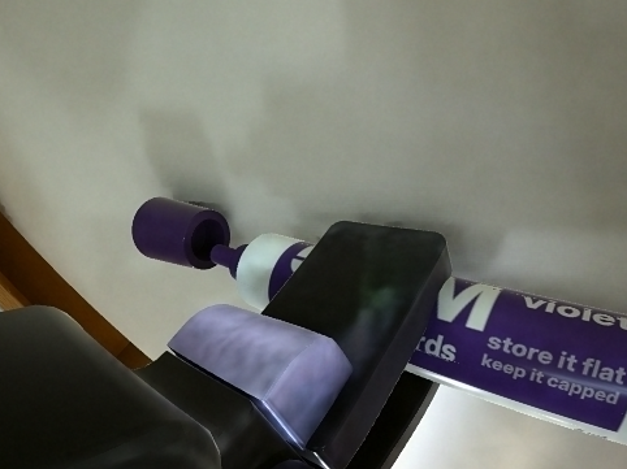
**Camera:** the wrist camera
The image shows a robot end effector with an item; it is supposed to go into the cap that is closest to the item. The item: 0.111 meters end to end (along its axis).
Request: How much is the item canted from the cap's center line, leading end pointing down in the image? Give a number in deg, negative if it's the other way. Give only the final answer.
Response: -3
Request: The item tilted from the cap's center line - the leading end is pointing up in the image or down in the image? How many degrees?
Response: 3° up
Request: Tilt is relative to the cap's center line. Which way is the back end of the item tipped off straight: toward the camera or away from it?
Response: The back end is tipped toward the camera.
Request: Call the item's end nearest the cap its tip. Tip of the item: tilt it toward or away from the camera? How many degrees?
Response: Toward, 3°
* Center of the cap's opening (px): (208, 240)
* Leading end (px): (213, 252)
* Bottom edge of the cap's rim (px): (203, 261)
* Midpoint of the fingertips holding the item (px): (405, 282)
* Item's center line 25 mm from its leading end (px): (283, 276)
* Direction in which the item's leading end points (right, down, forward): [-0.65, -0.13, 0.75]
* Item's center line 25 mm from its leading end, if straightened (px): (289, 272)
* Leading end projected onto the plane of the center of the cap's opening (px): (207, 250)
